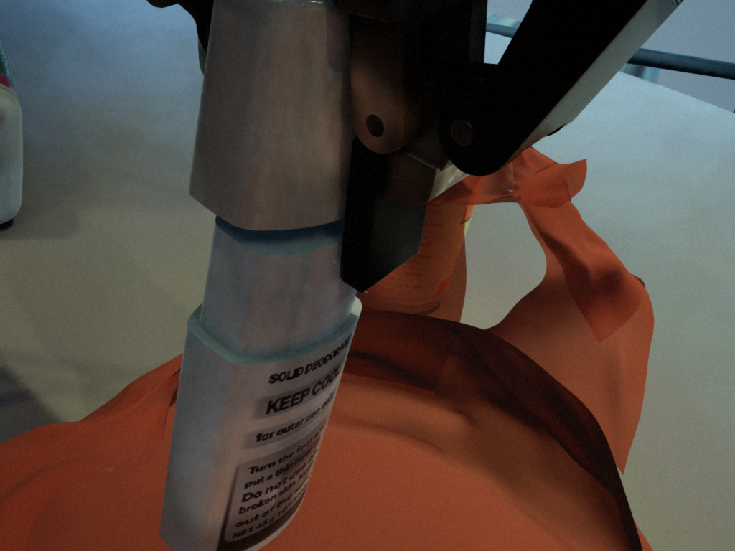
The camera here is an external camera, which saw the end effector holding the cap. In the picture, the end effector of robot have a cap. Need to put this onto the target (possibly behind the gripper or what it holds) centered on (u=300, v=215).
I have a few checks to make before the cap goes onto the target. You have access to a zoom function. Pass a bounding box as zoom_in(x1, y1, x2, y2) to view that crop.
zoom_in(50, 0, 440, 390)
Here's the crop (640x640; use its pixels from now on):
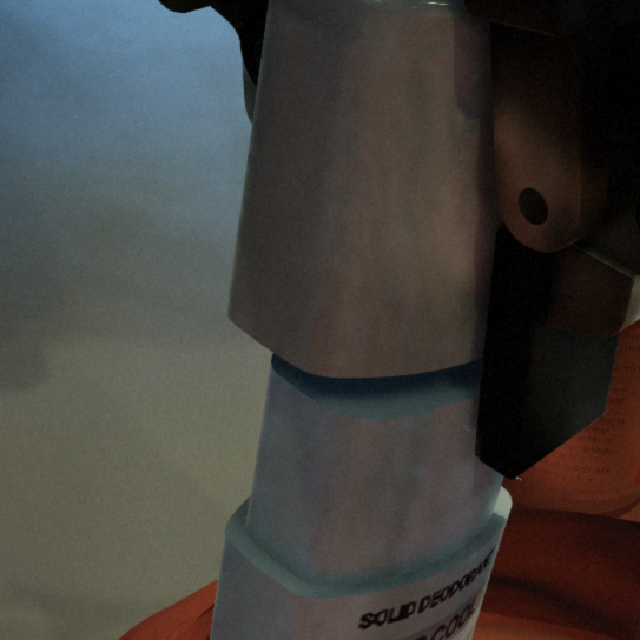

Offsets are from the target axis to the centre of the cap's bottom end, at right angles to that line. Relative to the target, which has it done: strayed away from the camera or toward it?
away
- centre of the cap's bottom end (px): [393, 308]
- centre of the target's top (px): [410, 353]
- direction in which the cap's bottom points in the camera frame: [-0.23, 0.82, 0.52]
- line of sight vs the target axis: 62 degrees

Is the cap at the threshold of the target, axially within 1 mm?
no
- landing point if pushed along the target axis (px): [385, 344]
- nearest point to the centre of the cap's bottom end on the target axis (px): [418, 316]
